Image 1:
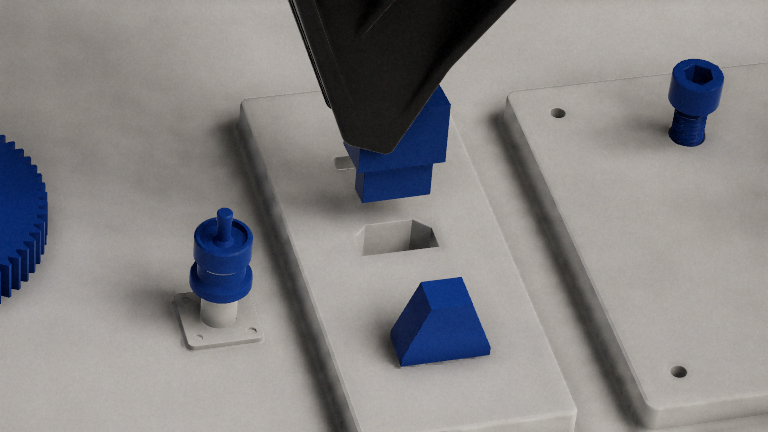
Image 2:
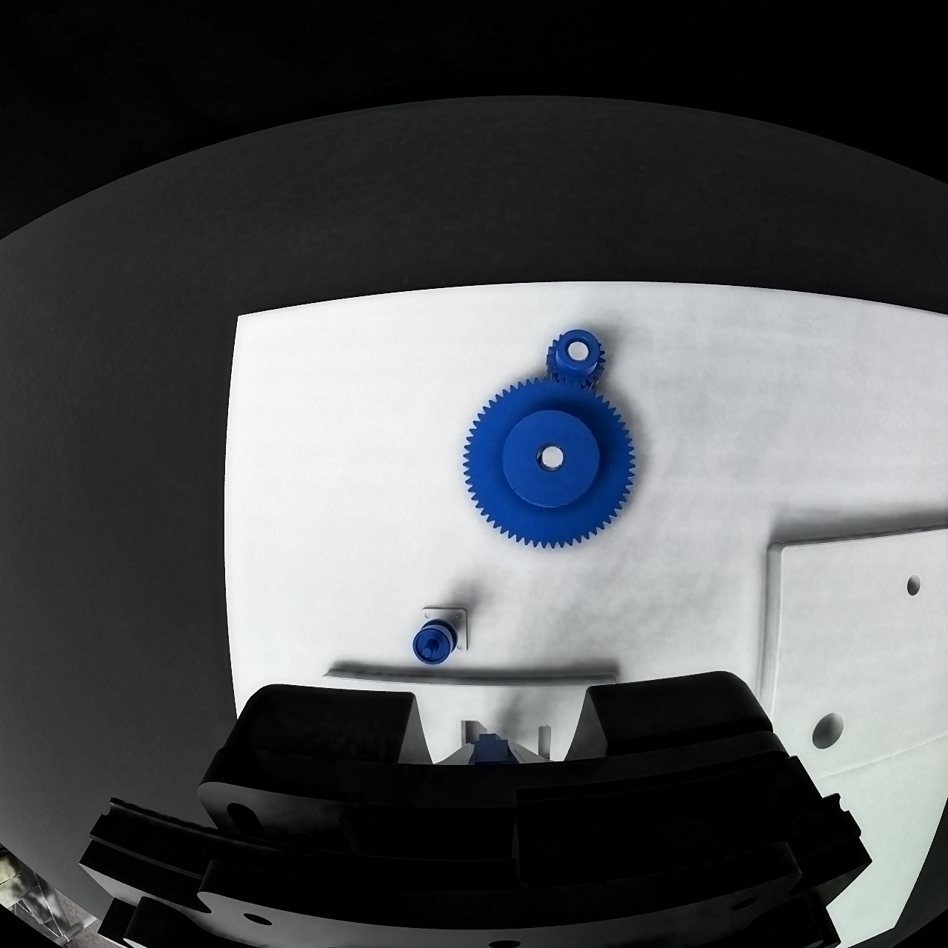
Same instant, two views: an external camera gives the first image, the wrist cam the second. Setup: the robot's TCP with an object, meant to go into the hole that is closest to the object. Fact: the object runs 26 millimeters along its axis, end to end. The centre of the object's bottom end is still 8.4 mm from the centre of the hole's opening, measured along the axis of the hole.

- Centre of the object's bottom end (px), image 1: (391,188)
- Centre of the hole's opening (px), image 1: (394,236)
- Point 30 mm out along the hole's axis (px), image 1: (405,138)
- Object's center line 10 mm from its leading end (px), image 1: (394,153)
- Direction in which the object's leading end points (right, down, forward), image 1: [-0.07, 0.80, 0.59]
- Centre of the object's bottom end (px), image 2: (491,752)
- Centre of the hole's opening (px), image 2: (474,741)
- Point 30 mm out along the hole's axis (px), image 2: (464,778)
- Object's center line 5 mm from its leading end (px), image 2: (491,758)
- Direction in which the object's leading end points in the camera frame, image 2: [0.01, 0.08, 1.00]
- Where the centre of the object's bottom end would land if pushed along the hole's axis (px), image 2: (492,743)
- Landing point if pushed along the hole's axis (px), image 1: (388,215)
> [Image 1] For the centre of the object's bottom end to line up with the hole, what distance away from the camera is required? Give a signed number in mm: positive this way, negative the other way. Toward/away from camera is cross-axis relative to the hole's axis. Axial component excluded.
-7
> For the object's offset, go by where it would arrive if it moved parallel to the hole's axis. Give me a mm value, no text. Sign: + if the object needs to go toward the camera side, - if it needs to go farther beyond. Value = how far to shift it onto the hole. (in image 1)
7
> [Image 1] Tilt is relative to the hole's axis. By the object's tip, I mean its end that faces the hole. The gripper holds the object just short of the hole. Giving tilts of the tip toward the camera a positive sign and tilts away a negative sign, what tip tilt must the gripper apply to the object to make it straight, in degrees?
-6°
